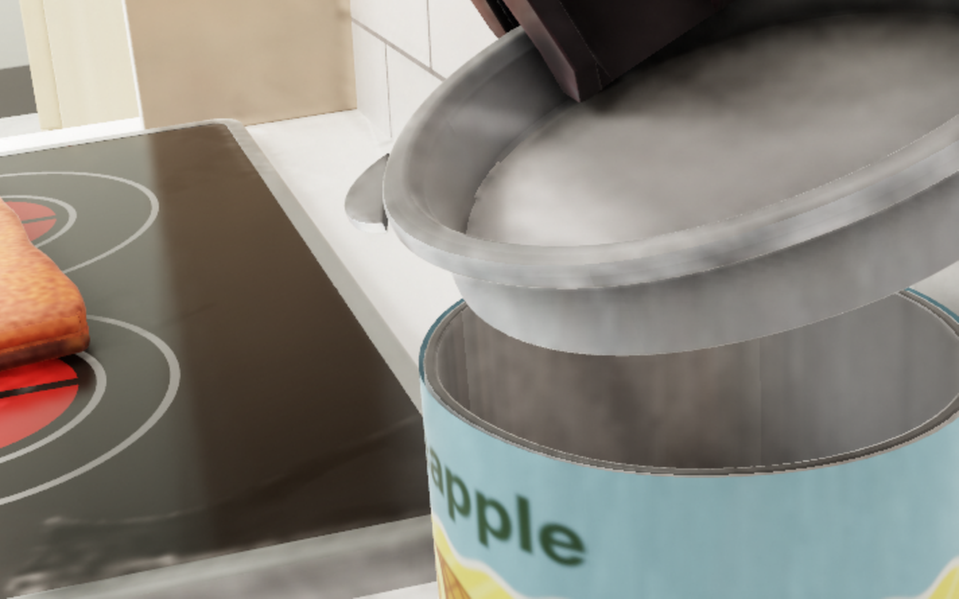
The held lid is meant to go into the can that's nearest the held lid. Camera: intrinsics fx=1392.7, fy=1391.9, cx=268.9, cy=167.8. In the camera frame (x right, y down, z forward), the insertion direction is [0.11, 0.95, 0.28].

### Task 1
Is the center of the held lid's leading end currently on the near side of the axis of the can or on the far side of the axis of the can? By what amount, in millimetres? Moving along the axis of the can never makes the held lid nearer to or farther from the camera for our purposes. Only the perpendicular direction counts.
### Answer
23.3 mm to the near side

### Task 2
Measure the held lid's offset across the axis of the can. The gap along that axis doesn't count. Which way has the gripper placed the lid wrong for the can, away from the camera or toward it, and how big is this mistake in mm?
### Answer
Toward the camera, 23.3 mm.

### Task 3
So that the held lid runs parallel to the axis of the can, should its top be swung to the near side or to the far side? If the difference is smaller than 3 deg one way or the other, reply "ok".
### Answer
far side

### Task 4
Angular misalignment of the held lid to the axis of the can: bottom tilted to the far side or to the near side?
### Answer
far side

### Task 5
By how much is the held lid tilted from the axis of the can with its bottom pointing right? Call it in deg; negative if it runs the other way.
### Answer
16.0

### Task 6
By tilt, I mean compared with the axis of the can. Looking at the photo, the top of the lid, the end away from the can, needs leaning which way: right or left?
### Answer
right
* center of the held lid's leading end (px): (739,169)
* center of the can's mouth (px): (686,344)
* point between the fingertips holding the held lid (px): (627,33)
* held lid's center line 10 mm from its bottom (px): (707,81)
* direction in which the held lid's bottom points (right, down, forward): [0.42, 0.84, 0.35]
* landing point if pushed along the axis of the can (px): (743,439)
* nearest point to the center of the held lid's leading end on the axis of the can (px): (680,108)
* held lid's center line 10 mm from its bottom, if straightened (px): (737,69)
